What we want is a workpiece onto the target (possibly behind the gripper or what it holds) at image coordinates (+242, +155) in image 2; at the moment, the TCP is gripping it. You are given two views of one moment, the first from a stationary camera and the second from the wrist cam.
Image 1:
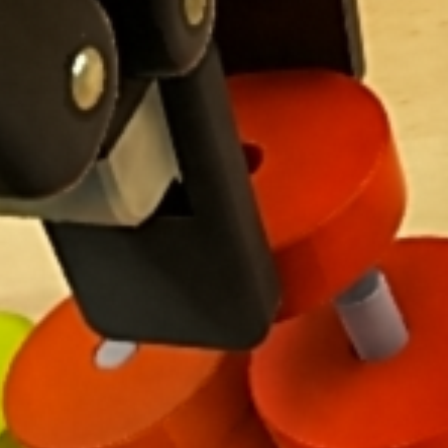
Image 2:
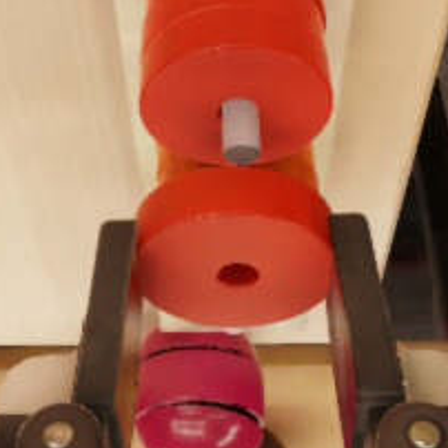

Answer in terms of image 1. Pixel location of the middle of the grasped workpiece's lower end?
(259,224)
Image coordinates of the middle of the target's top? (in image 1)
(354,283)
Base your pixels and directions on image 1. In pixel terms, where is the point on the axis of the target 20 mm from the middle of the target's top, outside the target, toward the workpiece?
(296,157)
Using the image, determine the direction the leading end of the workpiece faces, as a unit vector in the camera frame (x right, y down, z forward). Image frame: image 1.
[0.30, 0.71, 0.63]
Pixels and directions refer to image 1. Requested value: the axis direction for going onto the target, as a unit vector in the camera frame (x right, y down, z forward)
[0.38, 0.70, 0.60]
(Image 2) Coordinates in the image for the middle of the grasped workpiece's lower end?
(233,227)
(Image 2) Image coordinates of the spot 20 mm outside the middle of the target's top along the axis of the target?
(246,253)
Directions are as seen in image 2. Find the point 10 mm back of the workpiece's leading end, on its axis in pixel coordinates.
(234,274)
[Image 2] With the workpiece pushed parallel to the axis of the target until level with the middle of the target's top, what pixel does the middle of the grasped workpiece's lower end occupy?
(232,185)
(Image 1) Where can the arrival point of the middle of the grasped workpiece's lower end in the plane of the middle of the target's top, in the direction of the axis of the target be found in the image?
(286,277)
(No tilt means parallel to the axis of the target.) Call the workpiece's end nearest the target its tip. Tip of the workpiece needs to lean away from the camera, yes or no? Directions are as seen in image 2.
No
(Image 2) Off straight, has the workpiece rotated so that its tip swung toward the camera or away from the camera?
Away from the camera
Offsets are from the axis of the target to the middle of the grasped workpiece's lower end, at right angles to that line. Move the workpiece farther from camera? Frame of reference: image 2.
No
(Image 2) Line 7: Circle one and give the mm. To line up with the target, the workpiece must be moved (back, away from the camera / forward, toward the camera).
Forward, toward the camera, 10 mm
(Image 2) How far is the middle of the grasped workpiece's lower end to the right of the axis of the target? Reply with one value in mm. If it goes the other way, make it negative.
-2
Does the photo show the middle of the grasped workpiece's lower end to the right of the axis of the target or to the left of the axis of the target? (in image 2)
left
